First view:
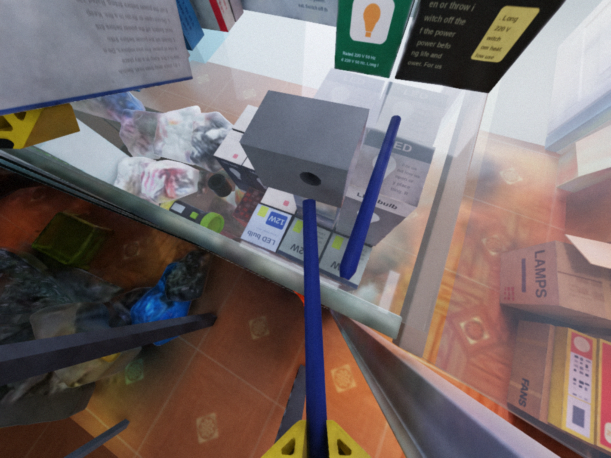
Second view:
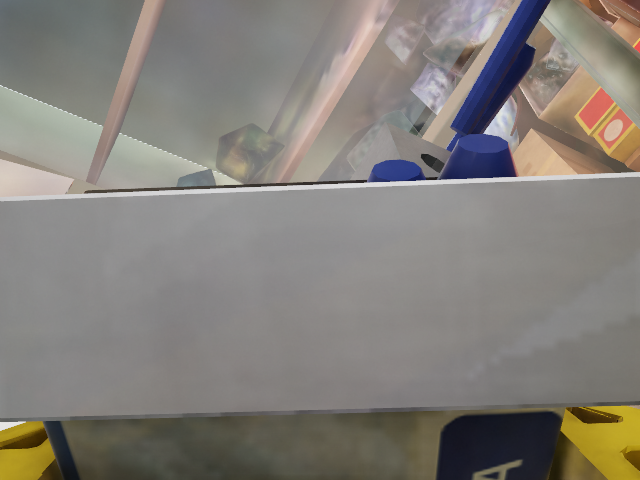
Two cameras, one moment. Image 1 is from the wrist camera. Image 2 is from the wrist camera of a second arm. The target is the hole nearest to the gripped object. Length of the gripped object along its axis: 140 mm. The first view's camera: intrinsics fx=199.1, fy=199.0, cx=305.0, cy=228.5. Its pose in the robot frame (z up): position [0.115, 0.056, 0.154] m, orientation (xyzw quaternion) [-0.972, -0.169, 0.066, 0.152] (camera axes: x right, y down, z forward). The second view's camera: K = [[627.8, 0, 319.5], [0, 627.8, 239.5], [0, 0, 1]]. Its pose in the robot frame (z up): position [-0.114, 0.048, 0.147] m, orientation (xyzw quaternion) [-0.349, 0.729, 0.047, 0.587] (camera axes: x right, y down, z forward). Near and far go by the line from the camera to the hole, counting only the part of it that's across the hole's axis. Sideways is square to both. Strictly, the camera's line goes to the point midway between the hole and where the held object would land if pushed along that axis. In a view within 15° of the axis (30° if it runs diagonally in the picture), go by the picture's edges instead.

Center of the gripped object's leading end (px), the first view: (309, 201)
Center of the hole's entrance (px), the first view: (310, 179)
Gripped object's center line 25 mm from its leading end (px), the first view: (310, 242)
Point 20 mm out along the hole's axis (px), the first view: (298, 207)
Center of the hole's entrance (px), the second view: (436, 164)
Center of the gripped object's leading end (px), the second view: (459, 131)
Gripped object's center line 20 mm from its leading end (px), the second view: (487, 82)
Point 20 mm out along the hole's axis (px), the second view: (467, 118)
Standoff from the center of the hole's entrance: 13 mm
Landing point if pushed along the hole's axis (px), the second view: (438, 161)
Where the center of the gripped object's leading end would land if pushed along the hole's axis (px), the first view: (316, 182)
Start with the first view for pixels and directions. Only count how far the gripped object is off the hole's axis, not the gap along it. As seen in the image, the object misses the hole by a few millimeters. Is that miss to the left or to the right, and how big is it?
To the right, 4 mm
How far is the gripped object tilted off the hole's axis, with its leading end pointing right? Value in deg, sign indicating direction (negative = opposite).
-22
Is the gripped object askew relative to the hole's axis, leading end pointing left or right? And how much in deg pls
22 degrees left
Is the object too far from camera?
Yes
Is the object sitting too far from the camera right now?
Yes
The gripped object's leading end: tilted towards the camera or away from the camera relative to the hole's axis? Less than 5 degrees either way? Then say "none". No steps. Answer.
none
